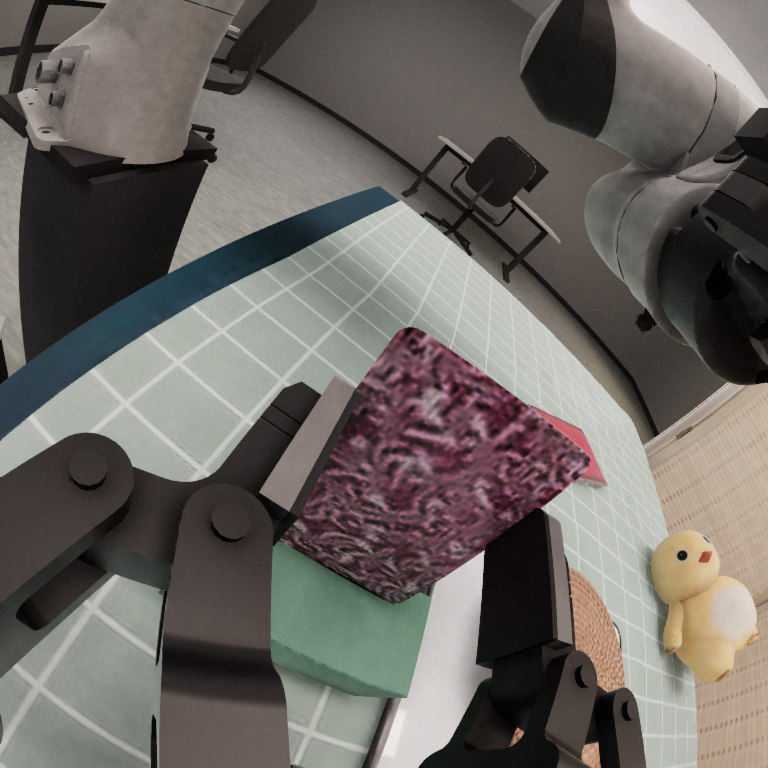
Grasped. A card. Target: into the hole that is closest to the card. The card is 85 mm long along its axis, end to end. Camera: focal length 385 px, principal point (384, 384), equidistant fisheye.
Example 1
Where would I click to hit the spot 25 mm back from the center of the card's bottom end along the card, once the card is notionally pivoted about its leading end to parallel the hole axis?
(370, 550)

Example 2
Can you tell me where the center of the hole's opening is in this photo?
(320, 559)

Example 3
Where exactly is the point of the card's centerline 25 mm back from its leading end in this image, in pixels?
(367, 537)

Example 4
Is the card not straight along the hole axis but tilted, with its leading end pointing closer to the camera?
yes

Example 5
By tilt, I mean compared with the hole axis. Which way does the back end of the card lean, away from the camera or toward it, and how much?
Away from the camera, 4 degrees.

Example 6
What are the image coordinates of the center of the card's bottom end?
(329, 569)

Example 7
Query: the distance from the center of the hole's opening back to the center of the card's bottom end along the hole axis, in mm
2.2

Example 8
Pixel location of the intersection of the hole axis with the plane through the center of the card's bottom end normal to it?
(323, 558)

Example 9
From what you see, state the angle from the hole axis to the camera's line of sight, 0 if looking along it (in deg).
31

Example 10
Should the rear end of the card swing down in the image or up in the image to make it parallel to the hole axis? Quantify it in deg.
8 deg down

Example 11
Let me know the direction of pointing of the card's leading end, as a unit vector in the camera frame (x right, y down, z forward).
[-0.54, 0.70, 0.47]

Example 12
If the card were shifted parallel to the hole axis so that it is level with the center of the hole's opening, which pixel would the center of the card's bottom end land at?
(326, 570)
